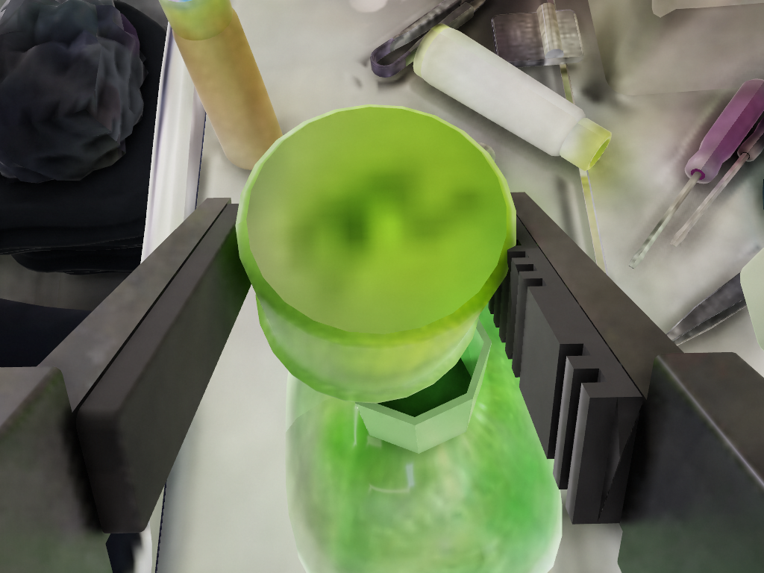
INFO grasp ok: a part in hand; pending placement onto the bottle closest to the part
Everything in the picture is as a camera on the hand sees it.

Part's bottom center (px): [368, 294]
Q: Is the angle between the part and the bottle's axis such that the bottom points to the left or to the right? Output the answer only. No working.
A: Left
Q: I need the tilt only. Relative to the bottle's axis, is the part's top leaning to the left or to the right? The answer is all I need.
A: Right
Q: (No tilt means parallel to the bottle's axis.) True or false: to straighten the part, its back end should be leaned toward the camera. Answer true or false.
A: false
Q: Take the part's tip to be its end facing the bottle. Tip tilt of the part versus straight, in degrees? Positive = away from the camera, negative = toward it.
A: +4°
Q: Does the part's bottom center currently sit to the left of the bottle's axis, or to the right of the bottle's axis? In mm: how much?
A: 6.3 mm left
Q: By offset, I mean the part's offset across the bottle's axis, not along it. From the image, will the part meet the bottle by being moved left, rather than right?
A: No
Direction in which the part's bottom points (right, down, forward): [0.00, 0.36, 0.93]
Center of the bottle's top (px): [411, 345]
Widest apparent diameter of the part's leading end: 220 px
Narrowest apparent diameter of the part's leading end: 205 px
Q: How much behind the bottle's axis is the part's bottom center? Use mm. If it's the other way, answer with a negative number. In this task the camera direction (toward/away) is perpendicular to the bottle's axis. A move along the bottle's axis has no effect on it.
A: 3.1
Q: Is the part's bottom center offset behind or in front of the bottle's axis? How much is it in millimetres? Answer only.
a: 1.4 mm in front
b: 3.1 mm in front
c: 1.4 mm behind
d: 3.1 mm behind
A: d
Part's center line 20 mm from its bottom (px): [365, 244]
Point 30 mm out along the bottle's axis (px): [406, 279]
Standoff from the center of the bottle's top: 19.8 mm
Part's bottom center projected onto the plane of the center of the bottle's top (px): [377, 335]
